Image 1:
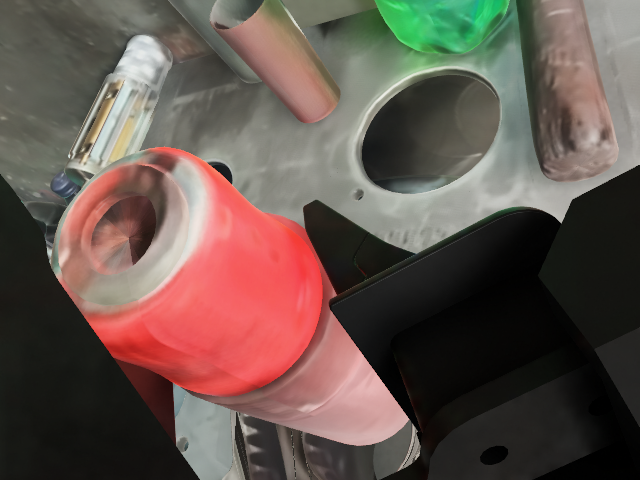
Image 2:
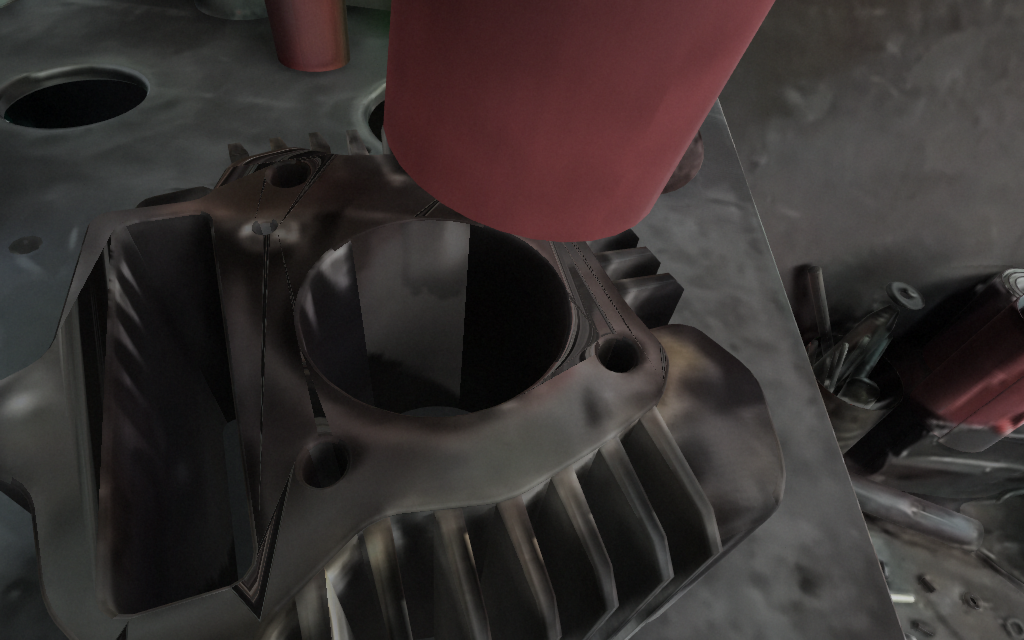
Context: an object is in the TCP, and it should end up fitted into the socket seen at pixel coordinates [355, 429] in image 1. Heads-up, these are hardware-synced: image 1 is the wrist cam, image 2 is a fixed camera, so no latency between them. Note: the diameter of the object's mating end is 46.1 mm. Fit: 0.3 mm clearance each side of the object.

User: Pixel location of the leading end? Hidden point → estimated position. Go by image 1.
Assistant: [360, 380]
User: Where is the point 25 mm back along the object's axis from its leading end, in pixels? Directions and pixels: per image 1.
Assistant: [337, 365]
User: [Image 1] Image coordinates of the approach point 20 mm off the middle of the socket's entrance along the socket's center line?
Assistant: [332, 418]
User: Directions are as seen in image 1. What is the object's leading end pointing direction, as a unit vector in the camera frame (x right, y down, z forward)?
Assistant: [0.35, 0.39, 0.85]
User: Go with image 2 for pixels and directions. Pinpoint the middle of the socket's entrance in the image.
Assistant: [437, 301]
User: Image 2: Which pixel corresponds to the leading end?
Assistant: [527, 139]
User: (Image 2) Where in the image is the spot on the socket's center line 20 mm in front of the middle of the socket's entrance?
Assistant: [438, 211]
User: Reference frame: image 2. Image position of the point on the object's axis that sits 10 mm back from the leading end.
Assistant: [545, 83]
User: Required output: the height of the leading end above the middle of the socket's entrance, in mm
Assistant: 26.0
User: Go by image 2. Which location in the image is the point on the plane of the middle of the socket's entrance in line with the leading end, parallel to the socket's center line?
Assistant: [511, 258]
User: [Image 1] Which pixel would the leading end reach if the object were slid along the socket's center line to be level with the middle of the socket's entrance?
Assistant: [387, 396]
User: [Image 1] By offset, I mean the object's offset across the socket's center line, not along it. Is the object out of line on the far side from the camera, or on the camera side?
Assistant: On the camera side, 6.9 mm.
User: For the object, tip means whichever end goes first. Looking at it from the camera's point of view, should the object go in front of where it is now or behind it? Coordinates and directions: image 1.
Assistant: behind
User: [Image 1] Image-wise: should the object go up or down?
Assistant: Down
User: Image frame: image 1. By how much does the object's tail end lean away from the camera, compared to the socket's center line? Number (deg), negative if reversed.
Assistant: -9.0
